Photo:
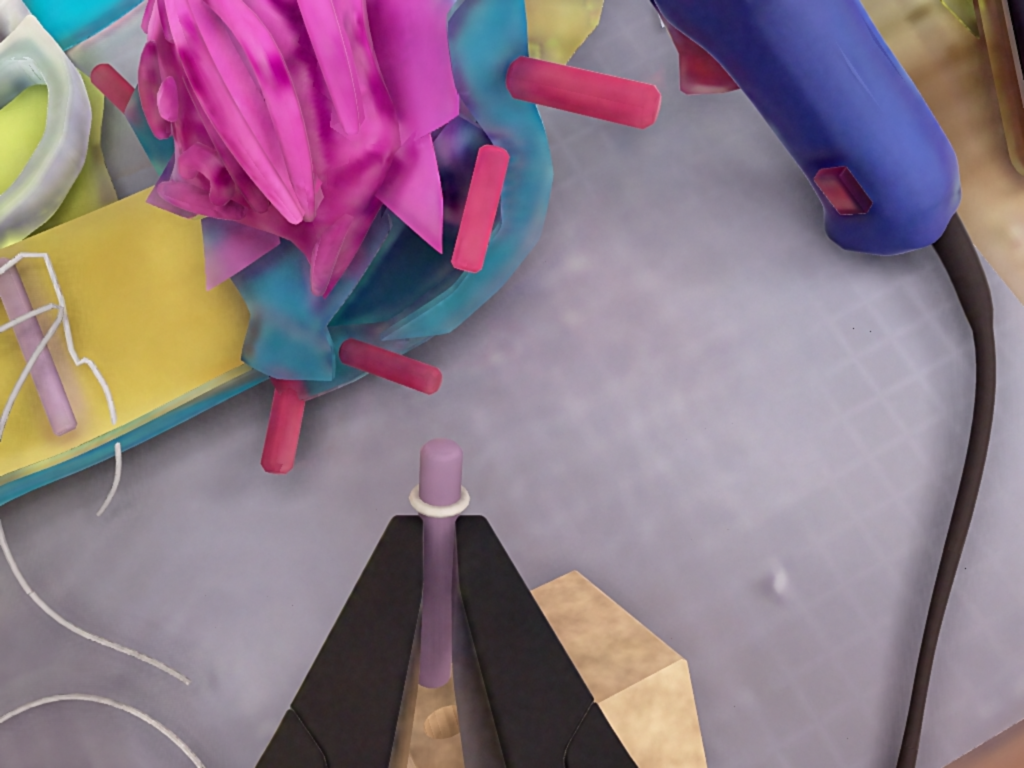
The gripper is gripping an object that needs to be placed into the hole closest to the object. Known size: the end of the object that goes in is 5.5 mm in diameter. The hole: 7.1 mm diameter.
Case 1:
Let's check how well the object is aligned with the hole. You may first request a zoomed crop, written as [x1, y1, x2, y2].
[290, 428, 630, 768]
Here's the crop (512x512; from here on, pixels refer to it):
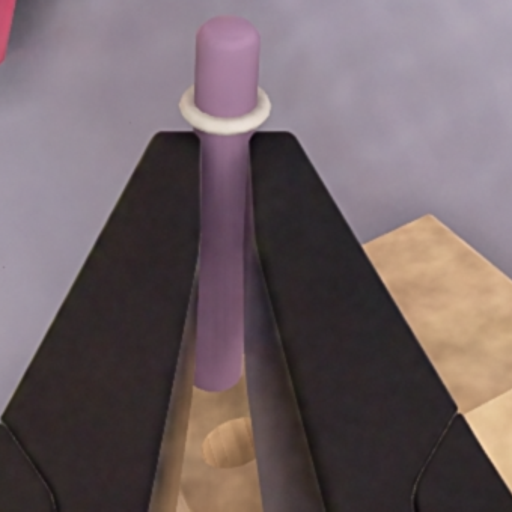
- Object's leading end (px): [213, 376]
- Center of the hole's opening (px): [235, 442]
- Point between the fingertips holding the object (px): [213, 169]
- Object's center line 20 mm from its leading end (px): [220, 214]
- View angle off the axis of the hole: 52.2°
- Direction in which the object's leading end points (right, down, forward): [-0.07, 0.89, 0.44]
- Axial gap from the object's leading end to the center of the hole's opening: 8 mm
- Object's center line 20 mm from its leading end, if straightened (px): [160, 203]
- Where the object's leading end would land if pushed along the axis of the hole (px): [234, 444]

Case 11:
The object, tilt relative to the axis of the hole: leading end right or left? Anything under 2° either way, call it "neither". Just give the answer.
Left

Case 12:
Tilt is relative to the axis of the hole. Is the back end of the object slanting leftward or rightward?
It slants rightward.

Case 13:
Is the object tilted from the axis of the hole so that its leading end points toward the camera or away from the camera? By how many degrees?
11.7° away
